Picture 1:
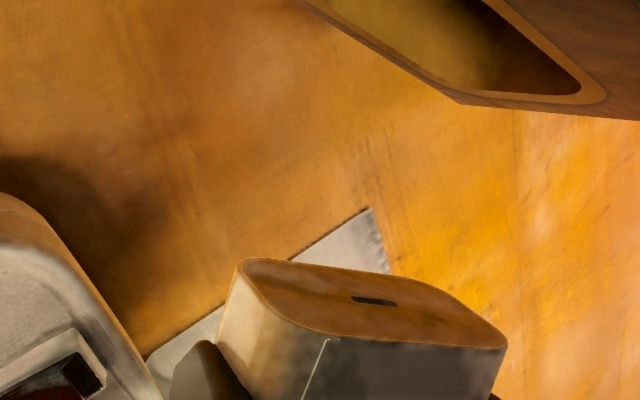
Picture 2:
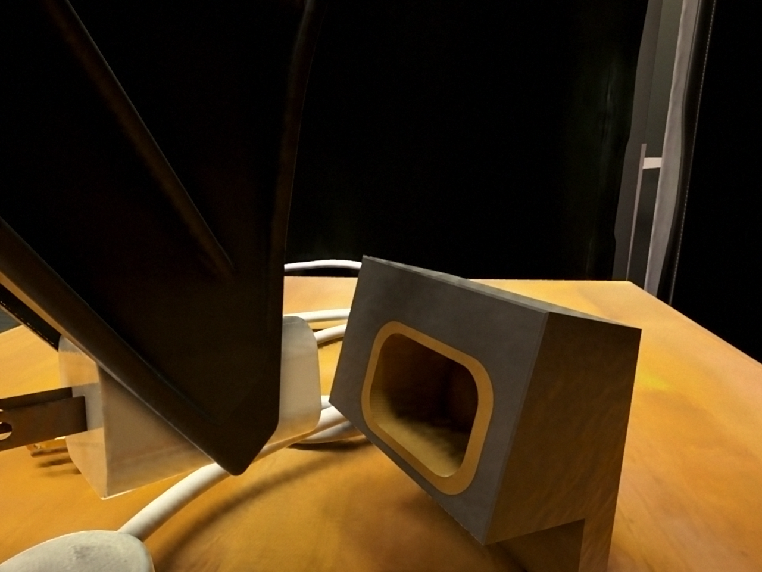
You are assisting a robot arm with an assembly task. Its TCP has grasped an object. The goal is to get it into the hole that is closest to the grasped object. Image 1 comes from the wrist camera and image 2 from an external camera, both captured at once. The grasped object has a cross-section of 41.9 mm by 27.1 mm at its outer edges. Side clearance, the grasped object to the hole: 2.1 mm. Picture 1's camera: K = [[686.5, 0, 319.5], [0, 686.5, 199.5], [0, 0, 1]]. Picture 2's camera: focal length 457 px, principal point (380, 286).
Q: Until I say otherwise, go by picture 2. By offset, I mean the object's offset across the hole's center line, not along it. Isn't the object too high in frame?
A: Yes
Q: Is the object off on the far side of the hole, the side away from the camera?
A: Yes
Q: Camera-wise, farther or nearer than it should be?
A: Farther
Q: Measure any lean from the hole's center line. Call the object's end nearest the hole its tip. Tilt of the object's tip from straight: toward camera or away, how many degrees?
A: Away, 5.5°
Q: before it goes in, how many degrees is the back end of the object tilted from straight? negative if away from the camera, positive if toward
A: +5.5°
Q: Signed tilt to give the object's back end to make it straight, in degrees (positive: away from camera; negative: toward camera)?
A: +5.5°
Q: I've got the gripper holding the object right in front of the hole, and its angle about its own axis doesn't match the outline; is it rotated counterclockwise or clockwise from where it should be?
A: It's rotated 14.4° counterclockwise from where it should be.
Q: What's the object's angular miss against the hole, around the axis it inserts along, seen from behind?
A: 14.4 degrees counterclockwise
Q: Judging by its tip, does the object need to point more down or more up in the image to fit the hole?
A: down
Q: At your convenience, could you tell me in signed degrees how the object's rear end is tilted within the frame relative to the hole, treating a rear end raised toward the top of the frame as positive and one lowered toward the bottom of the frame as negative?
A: -12.6°
